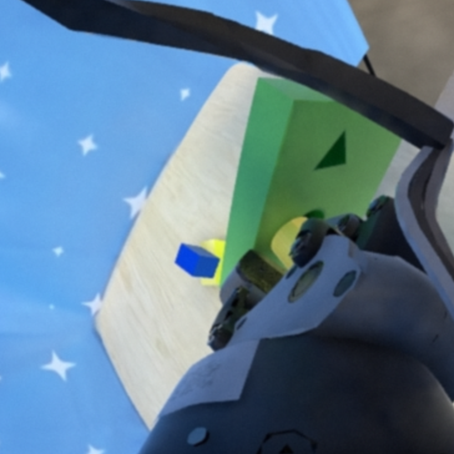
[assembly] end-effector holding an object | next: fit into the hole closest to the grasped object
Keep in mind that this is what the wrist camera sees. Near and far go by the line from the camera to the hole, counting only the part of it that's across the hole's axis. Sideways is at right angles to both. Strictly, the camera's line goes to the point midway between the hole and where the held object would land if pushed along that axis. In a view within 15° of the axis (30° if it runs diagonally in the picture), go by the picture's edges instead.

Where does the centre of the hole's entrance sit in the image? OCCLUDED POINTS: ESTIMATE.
(306, 228)
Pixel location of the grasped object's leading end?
(291, 235)
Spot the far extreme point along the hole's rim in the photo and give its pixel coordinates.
(312, 235)
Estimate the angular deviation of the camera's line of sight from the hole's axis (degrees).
64 degrees
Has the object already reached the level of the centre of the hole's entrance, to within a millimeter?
Yes
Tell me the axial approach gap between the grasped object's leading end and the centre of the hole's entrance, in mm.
0.7 mm
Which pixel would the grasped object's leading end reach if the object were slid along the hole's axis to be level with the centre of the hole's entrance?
(290, 234)
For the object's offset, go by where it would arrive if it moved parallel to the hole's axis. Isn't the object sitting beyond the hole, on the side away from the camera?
No
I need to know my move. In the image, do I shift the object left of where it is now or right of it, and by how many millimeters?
Right of it, 9.7 mm
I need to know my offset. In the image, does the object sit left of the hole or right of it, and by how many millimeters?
Left of it, 9.7 mm
